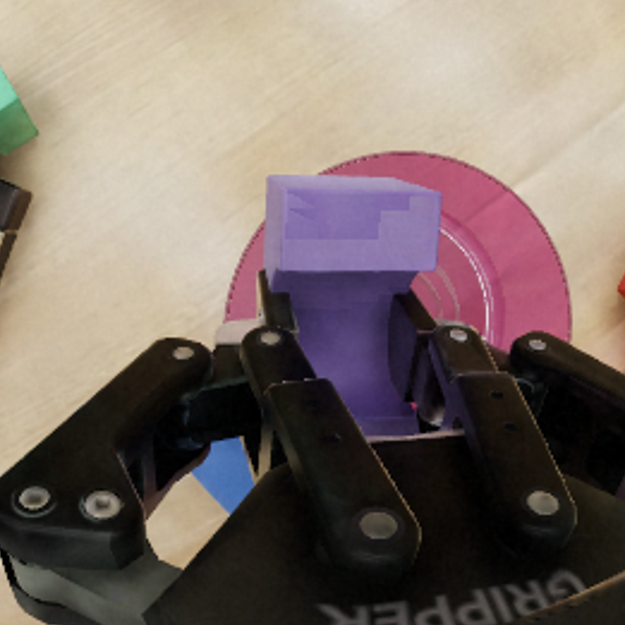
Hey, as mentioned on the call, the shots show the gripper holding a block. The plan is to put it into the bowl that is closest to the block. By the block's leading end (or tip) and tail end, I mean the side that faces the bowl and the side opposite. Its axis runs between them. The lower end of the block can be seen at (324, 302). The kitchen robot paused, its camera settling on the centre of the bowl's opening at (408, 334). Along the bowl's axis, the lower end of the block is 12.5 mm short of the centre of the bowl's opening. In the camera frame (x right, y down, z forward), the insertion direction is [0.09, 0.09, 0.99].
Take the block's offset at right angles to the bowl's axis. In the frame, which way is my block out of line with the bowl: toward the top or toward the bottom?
top
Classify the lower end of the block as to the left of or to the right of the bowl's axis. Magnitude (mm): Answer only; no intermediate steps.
Left, 28 mm
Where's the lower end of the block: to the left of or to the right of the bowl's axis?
Left
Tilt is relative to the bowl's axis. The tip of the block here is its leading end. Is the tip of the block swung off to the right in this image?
No.
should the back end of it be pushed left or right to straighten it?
left
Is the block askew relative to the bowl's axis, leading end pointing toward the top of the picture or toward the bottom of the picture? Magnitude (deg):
Up, 13 degrees
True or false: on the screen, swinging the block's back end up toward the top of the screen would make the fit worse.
False
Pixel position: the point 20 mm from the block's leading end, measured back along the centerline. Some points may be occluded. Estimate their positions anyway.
(338, 324)
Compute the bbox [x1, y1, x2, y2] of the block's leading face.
[257, 173, 393, 416]
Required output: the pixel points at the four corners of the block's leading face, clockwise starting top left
(266, 173), (393, 177), (372, 412), (257, 416)
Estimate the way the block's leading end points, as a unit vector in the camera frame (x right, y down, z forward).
[-0.05, -0.14, 0.99]
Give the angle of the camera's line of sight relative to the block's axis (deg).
20 degrees
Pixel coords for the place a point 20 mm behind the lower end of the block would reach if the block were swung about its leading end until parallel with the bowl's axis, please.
(329, 307)
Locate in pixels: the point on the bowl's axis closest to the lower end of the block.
(416, 339)
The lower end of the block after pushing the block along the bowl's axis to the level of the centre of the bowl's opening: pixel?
(322, 300)
